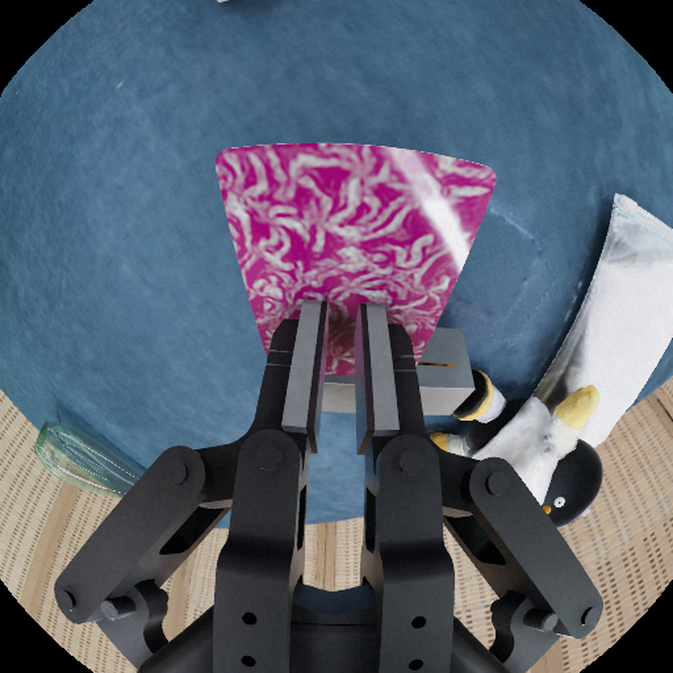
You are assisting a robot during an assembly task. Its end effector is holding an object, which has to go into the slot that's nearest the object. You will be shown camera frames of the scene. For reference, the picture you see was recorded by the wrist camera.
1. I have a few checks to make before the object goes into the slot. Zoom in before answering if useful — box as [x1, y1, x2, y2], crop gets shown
[180, 110, 600, 530]
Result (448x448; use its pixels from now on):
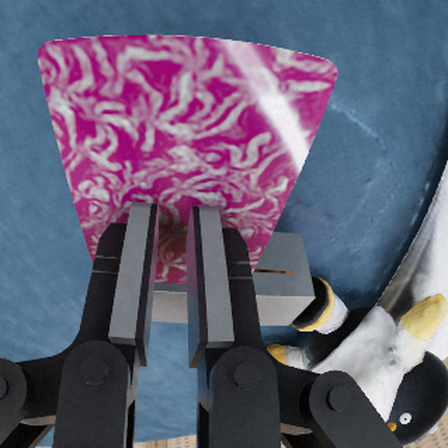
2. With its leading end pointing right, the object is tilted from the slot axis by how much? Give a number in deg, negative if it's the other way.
-0.7
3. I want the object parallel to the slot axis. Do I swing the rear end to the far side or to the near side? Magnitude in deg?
0.4 degrees to the far side
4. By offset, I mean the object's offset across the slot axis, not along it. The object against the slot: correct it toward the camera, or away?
away
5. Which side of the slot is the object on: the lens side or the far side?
the lens side
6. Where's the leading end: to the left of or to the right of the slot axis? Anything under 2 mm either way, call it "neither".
Left
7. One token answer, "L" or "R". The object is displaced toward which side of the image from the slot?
L
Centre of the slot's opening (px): (230, 269)
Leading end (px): (171, 283)
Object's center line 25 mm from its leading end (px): (174, 246)
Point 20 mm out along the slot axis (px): (239, 245)
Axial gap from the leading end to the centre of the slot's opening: 23.0 mm
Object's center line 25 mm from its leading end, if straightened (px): (174, 245)
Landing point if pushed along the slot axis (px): (169, 307)
